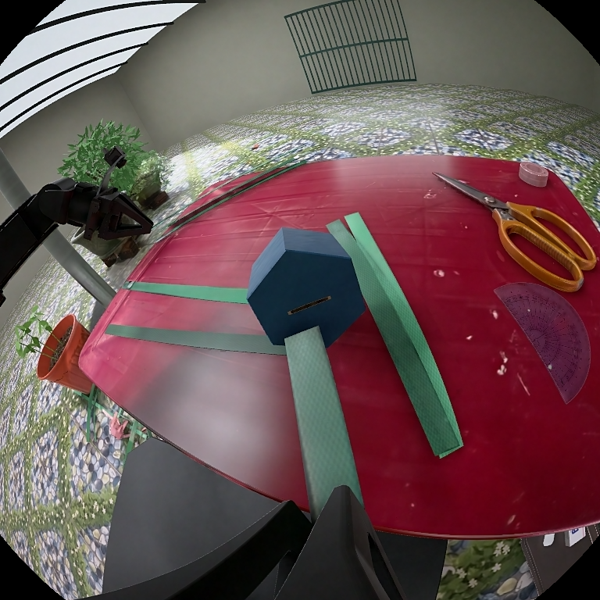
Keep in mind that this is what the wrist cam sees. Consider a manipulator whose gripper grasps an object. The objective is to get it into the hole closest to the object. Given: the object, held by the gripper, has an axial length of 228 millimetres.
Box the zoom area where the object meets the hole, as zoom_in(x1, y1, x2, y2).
zoom_in(220, 250, 410, 440)
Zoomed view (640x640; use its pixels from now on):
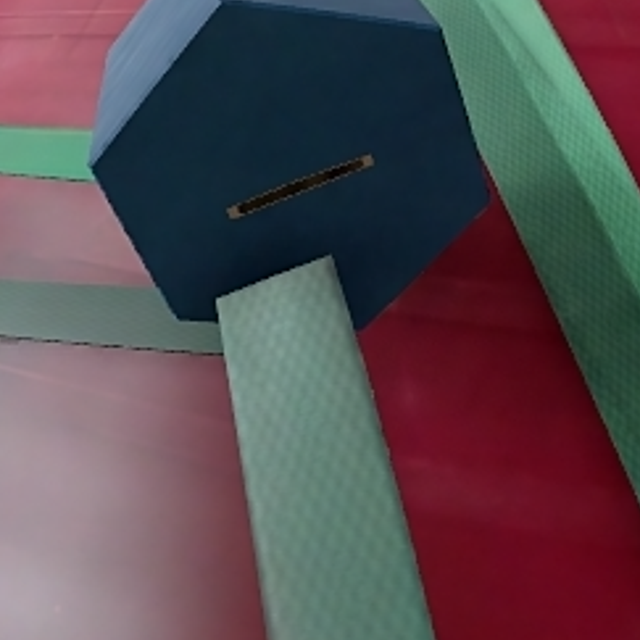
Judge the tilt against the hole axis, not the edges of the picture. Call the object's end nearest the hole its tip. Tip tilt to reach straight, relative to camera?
12° away from the camera.
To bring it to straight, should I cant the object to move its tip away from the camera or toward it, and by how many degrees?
Tip away from the camera, 12°
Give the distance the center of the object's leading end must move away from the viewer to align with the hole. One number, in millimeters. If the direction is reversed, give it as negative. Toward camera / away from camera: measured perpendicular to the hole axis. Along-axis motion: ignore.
-8.8
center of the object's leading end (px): (273, 275)
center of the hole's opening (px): (299, 186)
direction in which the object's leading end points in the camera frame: [-0.12, -0.65, 0.75]
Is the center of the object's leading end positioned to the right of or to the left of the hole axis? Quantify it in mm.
left, 5.6 mm
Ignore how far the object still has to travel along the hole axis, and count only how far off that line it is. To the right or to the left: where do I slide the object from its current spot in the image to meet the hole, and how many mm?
To the right, 5.6 mm
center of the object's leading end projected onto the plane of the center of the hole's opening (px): (269, 250)
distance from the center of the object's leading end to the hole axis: 10.4 mm
